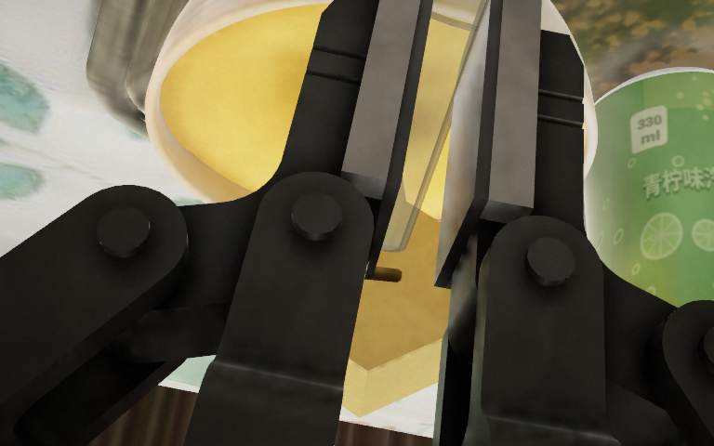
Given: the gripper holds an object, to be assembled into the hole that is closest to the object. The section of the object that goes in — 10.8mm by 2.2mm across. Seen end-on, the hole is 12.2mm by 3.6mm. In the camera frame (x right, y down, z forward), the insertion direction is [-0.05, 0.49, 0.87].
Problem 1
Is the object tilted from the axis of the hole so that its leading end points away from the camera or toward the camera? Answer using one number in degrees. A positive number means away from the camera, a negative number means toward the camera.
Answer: 1
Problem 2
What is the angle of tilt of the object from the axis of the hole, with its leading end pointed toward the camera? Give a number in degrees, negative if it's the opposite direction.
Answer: -1
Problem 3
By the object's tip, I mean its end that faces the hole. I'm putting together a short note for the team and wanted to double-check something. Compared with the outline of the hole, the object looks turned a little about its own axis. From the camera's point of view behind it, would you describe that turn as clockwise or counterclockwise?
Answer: Clockwise
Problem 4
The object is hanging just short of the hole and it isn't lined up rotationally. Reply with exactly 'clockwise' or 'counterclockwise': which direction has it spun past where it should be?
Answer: clockwise
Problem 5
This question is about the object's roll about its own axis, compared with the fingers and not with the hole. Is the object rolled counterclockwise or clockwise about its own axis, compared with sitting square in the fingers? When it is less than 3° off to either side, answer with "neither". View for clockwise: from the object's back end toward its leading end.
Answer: clockwise
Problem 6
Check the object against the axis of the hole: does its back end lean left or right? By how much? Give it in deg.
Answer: 4° right
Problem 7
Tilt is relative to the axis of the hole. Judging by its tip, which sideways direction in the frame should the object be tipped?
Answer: Right
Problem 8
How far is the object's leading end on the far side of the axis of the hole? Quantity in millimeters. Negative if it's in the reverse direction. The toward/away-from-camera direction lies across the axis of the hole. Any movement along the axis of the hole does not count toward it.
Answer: -1.6
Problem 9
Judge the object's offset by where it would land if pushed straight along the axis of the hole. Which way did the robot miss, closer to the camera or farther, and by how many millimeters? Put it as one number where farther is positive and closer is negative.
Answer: -1.6 mm
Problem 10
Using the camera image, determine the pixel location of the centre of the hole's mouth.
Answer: [375, 273]
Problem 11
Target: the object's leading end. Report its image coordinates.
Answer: [378, 248]
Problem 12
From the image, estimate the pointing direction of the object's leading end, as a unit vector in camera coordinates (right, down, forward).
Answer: [-0.12, 0.46, 0.88]
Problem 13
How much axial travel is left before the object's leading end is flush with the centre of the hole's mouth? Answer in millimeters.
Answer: 15.6 mm
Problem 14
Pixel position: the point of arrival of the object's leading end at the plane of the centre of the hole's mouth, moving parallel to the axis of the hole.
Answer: [373, 279]
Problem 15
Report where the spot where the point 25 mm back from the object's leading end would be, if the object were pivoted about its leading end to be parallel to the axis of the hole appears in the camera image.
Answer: [388, 186]
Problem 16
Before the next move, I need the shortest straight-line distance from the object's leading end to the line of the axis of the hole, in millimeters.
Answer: 1.6
